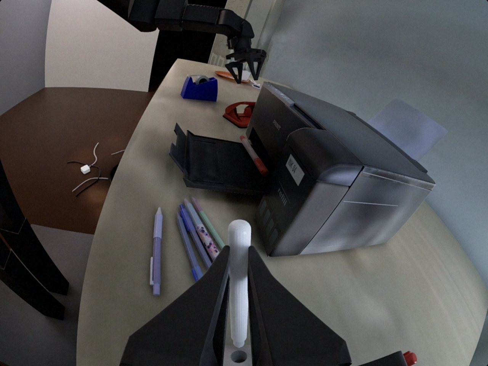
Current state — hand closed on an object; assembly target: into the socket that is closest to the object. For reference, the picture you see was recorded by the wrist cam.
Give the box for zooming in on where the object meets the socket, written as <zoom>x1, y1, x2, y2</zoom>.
<zoom>190, 266, 290, 366</zoom>
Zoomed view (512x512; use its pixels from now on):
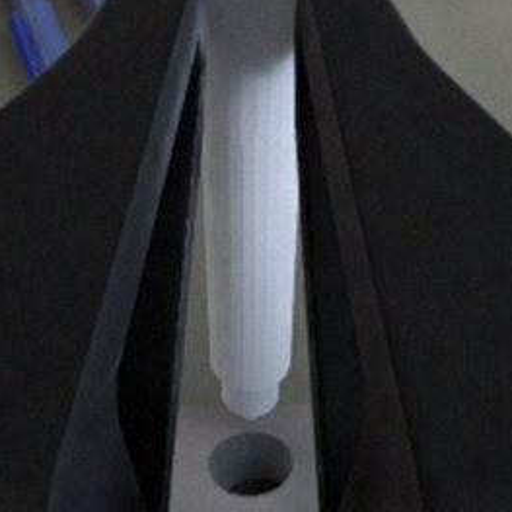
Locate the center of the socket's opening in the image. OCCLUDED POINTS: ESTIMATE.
x=250, y=463
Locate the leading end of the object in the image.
x=250, y=416
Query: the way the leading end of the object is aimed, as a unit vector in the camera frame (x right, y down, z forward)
[-0.02, 0.97, 0.25]
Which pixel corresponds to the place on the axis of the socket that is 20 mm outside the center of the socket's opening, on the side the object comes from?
x=238, y=393
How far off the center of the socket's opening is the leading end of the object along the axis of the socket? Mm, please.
1.4 mm
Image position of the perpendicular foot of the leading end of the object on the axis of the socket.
x=249, y=459
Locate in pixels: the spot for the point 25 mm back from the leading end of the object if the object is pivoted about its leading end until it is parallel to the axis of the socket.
x=235, y=323
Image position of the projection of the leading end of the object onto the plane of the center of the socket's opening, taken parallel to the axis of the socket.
x=251, y=421
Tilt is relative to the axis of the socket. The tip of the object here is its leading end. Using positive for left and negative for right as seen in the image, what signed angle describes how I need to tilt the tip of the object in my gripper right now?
-4.4°
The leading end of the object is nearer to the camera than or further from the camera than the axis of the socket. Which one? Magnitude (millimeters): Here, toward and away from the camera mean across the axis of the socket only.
Further, 9.0 mm
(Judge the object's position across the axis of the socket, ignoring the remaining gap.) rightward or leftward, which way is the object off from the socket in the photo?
rightward
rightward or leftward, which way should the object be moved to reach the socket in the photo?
leftward
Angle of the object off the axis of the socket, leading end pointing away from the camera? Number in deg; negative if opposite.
6.3
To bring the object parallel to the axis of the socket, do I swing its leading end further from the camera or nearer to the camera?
Nearer
